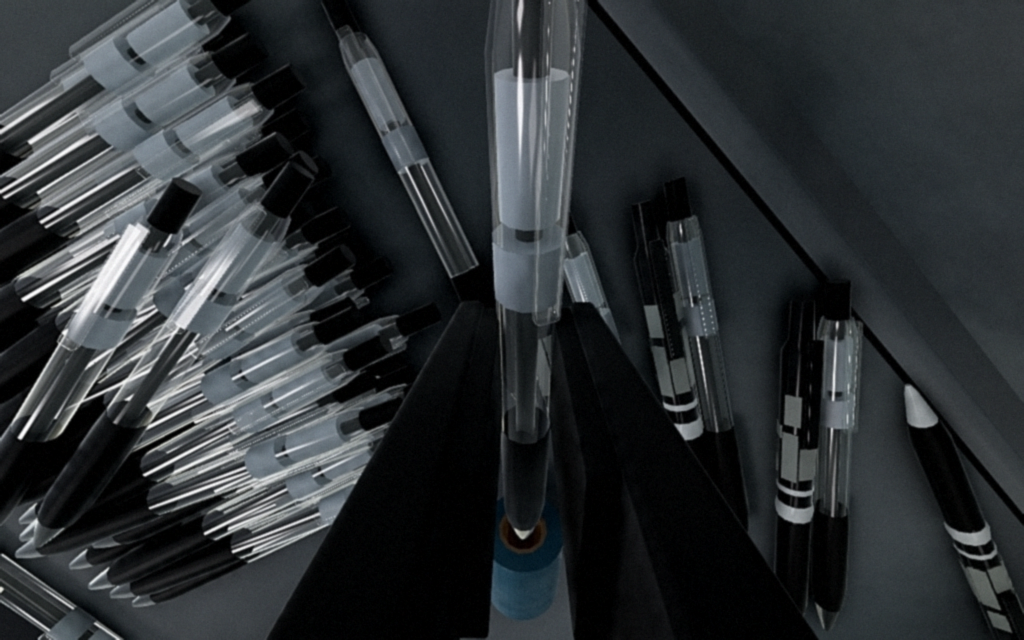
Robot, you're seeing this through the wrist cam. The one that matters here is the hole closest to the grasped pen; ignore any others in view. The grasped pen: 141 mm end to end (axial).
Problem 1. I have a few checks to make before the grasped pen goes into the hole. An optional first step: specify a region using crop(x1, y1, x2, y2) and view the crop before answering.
crop(430, 420, 590, 580)
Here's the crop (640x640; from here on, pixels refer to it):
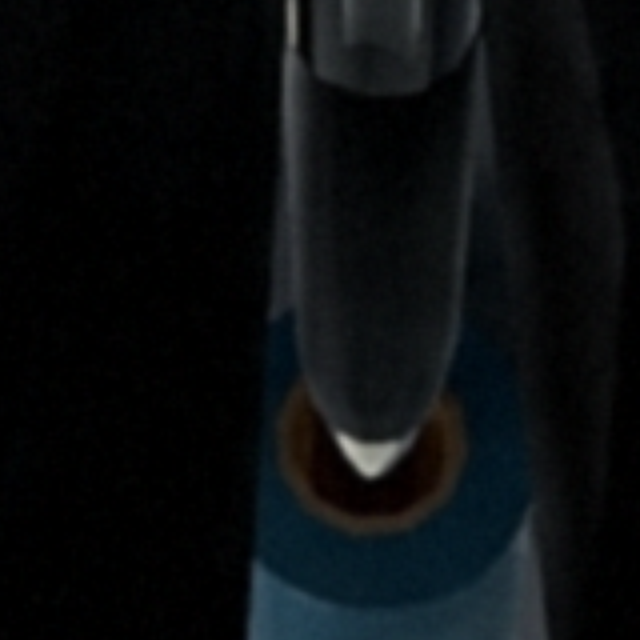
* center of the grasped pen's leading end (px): (373,461)
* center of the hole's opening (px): (371,436)
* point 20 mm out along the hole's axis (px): (373,285)
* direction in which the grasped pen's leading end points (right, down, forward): [0.01, 0.75, 0.66]
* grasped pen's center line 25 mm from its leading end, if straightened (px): (376,265)
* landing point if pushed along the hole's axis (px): (373,472)
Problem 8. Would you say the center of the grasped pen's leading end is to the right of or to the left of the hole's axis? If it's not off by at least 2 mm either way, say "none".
none
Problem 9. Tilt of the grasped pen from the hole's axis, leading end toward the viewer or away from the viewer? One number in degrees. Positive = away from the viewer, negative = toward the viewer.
6.0
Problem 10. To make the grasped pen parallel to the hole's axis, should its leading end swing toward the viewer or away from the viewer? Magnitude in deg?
6.0 degrees toward
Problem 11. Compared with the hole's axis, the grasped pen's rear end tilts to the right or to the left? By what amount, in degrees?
0.0 degrees
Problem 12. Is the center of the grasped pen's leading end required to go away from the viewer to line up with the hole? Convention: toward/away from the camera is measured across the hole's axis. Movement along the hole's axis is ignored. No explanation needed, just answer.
yes
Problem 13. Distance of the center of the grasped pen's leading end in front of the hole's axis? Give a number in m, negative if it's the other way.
0.0028
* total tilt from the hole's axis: 6.0 degrees
